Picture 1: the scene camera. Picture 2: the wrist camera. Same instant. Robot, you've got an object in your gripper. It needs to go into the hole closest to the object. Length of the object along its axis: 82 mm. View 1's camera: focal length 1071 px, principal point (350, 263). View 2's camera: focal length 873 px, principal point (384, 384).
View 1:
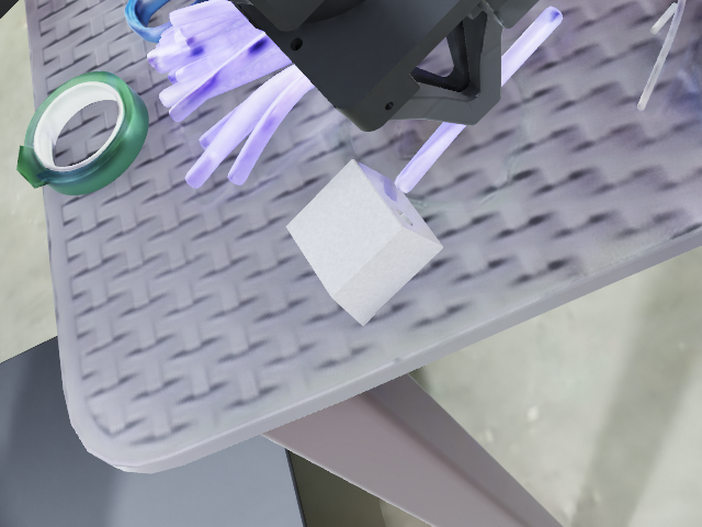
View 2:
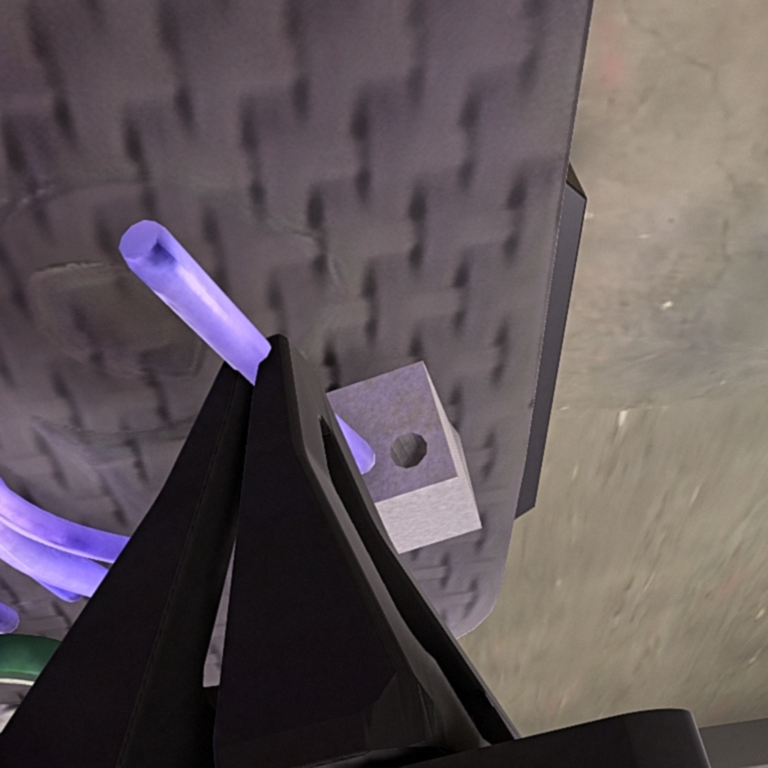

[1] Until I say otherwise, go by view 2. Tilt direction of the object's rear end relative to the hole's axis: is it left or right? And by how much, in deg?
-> Left, 6°

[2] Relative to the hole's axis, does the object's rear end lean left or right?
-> Left

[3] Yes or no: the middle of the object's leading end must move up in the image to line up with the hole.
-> Yes

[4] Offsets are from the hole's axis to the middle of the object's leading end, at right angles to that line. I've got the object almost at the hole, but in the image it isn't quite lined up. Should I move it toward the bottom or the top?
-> top
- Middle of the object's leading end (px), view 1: (399, 189)
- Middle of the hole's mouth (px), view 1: (404, 217)
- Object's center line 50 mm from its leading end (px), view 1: (494, 82)
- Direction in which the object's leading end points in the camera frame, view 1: [-0.65, 0.73, 0.20]
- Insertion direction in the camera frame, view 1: [-0.68, 0.67, 0.28]
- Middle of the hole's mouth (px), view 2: (408, 450)
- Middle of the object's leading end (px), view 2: (363, 461)
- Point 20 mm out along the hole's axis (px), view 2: (387, 412)
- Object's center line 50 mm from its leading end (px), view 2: (251, 351)
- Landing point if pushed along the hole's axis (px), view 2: (368, 470)
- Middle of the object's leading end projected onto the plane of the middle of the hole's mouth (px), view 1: (389, 198)
